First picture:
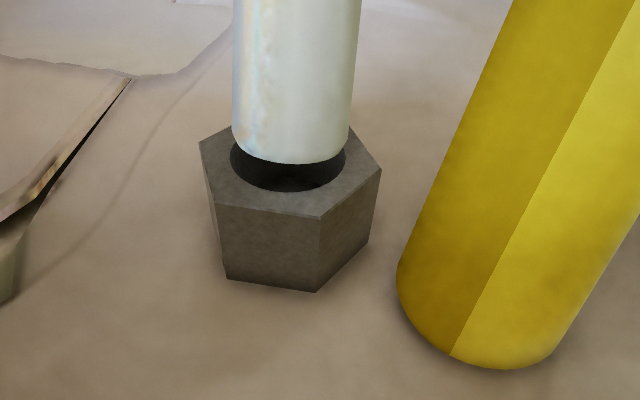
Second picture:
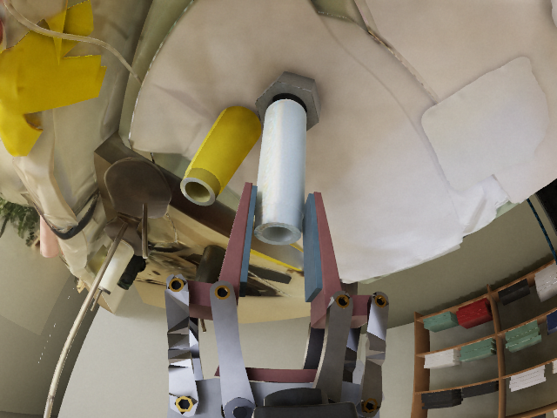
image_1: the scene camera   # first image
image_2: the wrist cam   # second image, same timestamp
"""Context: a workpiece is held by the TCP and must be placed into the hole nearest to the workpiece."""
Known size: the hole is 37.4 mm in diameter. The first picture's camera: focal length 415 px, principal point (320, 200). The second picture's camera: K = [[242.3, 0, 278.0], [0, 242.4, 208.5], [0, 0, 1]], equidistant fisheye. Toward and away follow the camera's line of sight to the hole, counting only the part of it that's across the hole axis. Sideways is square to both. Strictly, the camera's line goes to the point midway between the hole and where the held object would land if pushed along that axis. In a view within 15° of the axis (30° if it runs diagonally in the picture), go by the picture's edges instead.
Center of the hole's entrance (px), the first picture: (288, 154)
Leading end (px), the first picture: (289, 140)
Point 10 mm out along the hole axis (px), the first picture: (288, 128)
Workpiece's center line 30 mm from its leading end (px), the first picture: (295, 42)
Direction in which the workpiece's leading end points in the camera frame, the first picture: [-0.09, 0.85, 0.52]
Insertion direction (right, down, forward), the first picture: [-0.05, 0.74, 0.68]
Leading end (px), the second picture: (286, 115)
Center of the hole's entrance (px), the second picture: (286, 112)
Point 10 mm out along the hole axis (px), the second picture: (284, 116)
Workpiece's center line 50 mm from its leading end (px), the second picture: (283, 151)
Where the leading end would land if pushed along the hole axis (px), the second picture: (286, 112)
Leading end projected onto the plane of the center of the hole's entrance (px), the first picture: (289, 153)
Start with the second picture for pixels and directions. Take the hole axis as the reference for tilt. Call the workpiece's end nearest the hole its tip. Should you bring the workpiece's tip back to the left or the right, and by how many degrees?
The right, 10°
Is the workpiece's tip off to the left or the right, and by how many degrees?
The left, 10°
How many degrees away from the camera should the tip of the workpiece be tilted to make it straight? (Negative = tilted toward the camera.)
5°
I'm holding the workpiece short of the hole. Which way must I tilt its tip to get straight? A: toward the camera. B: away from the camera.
B
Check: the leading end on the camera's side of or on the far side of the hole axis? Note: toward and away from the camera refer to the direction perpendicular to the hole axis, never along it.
Far side
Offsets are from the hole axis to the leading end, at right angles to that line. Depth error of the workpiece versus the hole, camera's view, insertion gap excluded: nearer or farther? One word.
farther
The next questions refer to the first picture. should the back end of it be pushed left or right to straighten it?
left
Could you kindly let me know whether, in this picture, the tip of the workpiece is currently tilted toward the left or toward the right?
The tip is tilted toward the left.
